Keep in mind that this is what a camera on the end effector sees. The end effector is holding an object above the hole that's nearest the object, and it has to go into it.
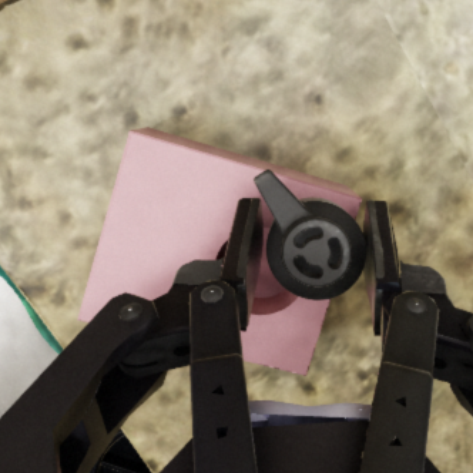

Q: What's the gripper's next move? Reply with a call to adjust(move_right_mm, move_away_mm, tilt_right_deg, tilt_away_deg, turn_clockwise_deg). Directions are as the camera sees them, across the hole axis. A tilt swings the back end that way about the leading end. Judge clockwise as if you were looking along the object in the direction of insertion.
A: adjust(-20.4, 6.6, 2, 8, 0)

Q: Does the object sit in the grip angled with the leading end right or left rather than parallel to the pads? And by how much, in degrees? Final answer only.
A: Left, 2°

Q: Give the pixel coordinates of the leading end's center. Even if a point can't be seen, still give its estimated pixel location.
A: [313, 241]

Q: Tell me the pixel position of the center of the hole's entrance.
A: [260, 271]

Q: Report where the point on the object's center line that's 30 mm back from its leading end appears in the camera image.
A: [318, 251]

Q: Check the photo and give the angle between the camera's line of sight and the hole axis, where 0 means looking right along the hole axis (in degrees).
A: 16°

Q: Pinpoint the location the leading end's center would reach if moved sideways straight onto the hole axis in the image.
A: [261, 273]

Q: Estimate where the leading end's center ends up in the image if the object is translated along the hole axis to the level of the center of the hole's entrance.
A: [312, 239]

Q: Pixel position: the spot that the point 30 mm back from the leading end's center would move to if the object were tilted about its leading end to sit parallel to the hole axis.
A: [325, 264]
